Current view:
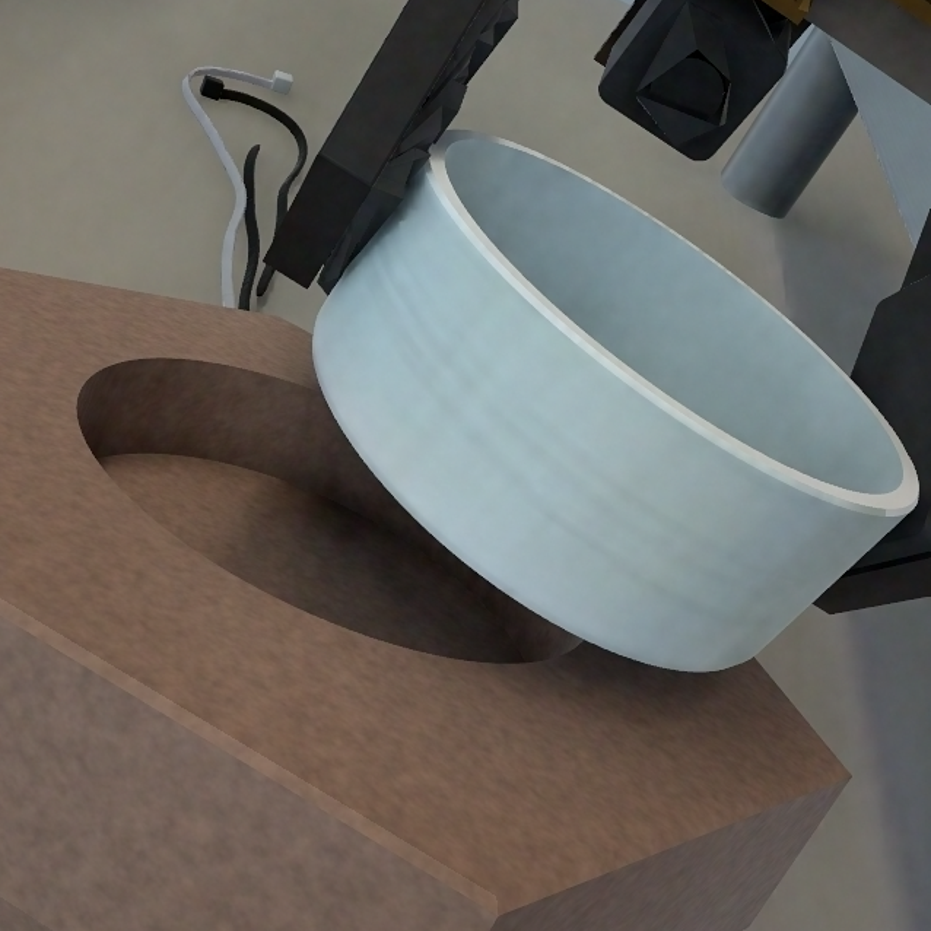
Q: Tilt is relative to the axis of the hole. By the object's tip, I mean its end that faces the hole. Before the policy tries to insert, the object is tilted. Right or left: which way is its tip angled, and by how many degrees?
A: Left, 9 degrees
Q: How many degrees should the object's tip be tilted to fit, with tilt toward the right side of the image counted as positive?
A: 9°
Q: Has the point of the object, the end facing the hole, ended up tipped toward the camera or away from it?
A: Away from it
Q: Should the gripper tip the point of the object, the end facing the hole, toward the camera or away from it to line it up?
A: Toward the camera
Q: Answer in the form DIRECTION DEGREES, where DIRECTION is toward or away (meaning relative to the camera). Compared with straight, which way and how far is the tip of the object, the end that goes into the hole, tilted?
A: away 8
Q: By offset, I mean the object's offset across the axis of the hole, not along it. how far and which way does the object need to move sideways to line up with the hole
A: 21 mm left
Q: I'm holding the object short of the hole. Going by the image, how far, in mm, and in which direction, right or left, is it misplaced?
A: 21 mm, right
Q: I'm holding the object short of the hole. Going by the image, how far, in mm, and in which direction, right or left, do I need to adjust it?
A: 21 mm, left
